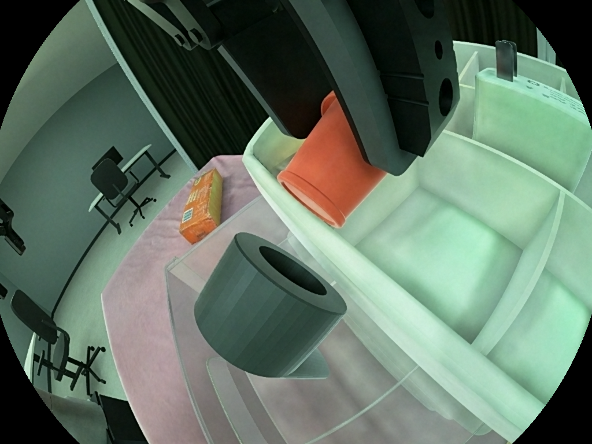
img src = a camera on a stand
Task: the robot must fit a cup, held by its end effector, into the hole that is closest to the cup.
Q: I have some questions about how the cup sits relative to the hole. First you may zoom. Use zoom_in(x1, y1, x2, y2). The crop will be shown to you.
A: zoom_in(50, 80, 370, 400)
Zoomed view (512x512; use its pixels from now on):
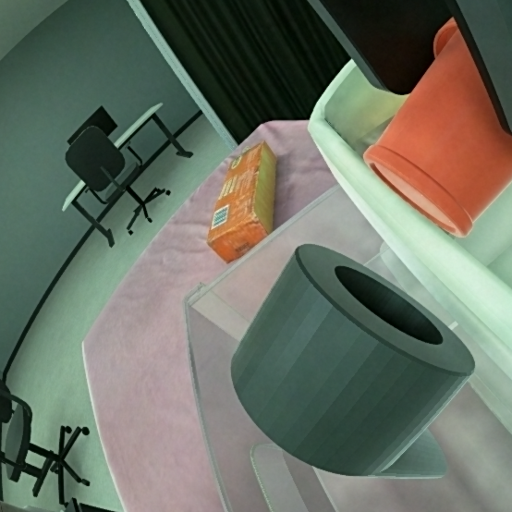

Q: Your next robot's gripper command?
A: Tilt the cup's rear end 4° left and 4° towards the camera, pivoting on its leading end. Move the cup 7 mm right and 15 mm away from the camera. Then guide it straight in.
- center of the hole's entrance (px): x=389, y=303
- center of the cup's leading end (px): x=412, y=198
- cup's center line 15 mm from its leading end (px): x=467, y=130
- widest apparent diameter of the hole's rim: 130 px
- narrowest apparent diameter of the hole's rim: 30 px
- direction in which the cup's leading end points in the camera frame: [-0.63, 0.78, -0.03]
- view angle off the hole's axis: 77°

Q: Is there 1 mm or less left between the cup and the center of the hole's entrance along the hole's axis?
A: no
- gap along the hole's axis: 20 mm
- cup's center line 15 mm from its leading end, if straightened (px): x=462, y=124
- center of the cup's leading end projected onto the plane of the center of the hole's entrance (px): x=345, y=296
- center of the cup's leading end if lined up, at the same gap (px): x=443, y=226
